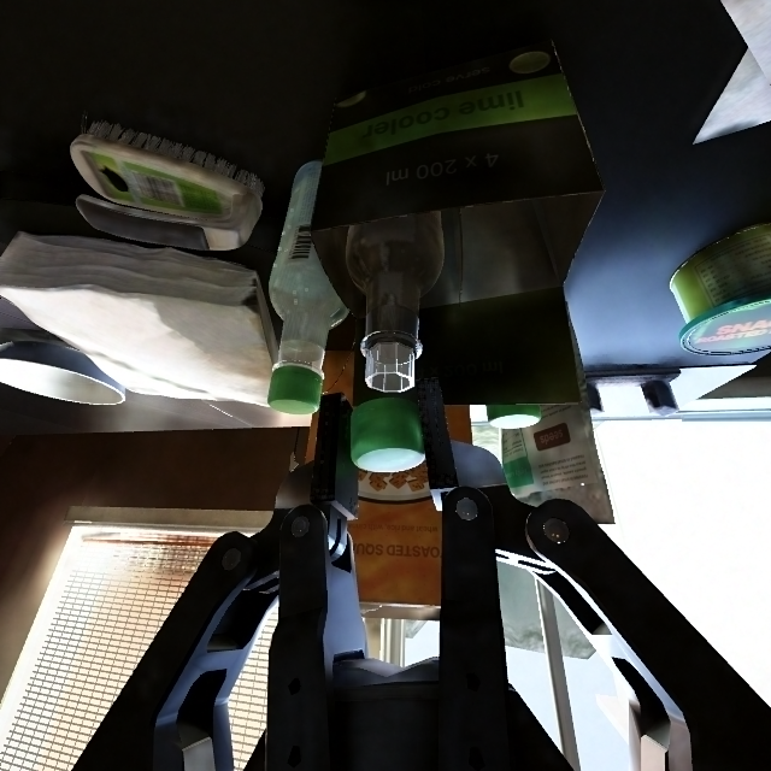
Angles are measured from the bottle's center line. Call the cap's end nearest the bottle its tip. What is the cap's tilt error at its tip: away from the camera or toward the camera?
The tip is off by 10° away from the camera.

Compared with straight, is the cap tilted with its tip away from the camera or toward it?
It's tilted with its tip away from the camera.

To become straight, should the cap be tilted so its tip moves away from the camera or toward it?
It should be tilted so its tip moves toward the camera.

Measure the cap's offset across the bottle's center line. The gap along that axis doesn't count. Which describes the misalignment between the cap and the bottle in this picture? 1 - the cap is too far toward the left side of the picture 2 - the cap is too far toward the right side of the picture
1

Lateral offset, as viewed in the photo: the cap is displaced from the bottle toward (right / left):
Left

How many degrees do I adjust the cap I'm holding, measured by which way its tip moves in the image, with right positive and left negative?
5°

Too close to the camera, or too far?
Too close.
